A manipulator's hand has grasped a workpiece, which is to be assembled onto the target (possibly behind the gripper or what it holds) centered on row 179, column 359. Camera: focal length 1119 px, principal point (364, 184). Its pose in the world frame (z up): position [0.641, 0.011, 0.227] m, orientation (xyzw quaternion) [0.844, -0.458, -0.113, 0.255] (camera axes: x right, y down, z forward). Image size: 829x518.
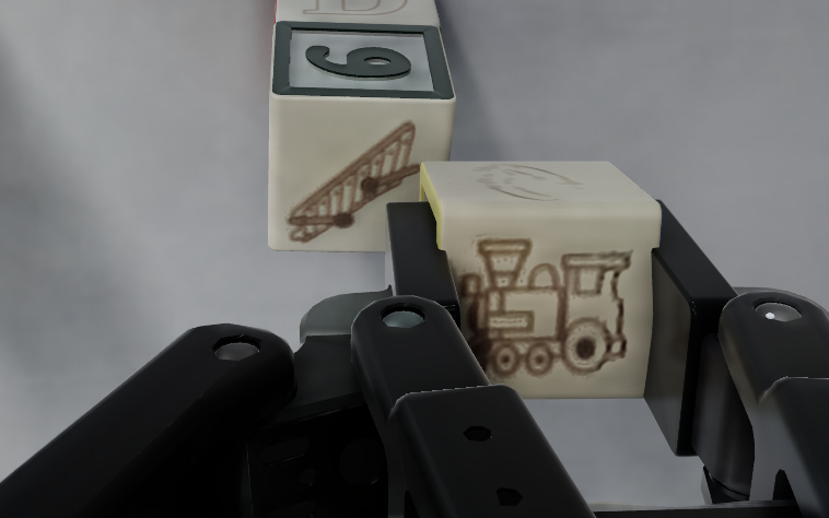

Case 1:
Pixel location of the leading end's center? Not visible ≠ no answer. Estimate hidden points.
(511, 245)
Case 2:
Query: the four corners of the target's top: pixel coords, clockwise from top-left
(269, 94), (458, 100), (440, 256), (267, 252)
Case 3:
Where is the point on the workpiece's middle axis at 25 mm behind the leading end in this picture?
(541, 297)
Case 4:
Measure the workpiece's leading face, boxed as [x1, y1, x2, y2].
[416, 159, 609, 328]
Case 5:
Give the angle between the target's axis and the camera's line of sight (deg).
32°
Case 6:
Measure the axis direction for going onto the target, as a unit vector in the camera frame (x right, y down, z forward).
[-0.04, -0.53, 0.84]
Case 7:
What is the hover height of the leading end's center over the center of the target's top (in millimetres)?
12.0 mm
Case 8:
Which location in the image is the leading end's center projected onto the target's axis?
(362, 220)
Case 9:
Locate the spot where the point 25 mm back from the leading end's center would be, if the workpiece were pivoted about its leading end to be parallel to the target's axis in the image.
(538, 348)
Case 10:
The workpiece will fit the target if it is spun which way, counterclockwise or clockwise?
clockwise
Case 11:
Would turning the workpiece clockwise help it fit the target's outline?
Yes.
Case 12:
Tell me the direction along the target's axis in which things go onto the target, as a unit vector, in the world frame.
[0.00, 0.00, -1.00]
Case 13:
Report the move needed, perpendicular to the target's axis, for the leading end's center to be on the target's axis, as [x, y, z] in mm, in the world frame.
[-8.6, 23.0, 0.0]
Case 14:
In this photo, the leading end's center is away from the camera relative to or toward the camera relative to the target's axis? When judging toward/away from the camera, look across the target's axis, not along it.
away
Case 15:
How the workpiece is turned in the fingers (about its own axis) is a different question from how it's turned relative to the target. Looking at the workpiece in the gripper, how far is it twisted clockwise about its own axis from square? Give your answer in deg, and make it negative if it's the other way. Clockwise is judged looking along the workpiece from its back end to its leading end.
+1
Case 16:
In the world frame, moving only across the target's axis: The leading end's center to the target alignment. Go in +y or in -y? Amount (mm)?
+y, 23.0 mm
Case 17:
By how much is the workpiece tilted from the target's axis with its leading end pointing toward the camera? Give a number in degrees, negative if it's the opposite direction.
-19
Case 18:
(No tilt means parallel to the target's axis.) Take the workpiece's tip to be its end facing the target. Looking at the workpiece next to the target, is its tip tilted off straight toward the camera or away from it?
Its tip is tilted off away from the camera.
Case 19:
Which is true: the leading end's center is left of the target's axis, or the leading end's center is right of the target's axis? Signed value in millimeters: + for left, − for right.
-22.5
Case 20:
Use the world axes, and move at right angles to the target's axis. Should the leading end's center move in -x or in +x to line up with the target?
-x
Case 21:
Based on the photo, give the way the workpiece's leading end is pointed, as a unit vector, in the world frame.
[-0.27, -0.18, -0.95]
